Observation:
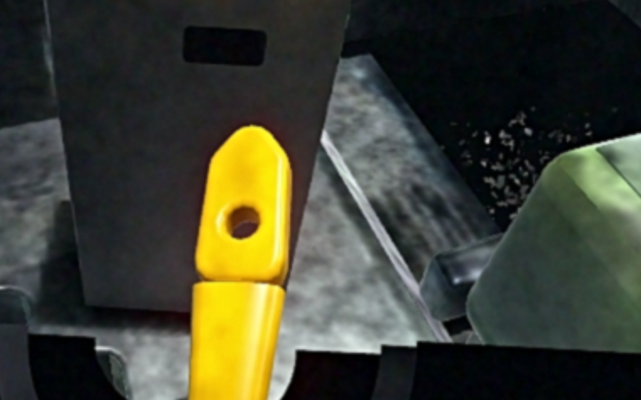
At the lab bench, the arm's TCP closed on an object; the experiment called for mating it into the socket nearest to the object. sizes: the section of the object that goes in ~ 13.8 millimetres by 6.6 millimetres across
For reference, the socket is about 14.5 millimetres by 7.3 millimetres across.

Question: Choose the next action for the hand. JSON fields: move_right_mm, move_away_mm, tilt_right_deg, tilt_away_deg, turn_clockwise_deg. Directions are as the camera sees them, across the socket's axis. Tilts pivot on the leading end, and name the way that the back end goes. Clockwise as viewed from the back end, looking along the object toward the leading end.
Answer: {"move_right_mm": -5.5, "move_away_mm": -3.6, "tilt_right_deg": 4, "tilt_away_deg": -19, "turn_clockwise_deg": 15}
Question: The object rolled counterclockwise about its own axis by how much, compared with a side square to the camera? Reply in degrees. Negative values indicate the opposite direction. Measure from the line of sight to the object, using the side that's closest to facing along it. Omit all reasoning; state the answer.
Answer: 13
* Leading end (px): (254, 133)
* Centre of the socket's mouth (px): (224, 46)
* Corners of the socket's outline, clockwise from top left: (183, 25), (268, 30), (263, 67), (182, 62)
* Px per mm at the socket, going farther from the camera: 5.0
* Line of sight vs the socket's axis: 34°
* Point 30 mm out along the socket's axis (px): (218, 165)
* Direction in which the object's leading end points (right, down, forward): [0.12, -0.95, 0.30]
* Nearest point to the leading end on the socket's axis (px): (221, 115)
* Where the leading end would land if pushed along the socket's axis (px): (254, 64)
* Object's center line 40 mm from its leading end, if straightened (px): (254, 337)
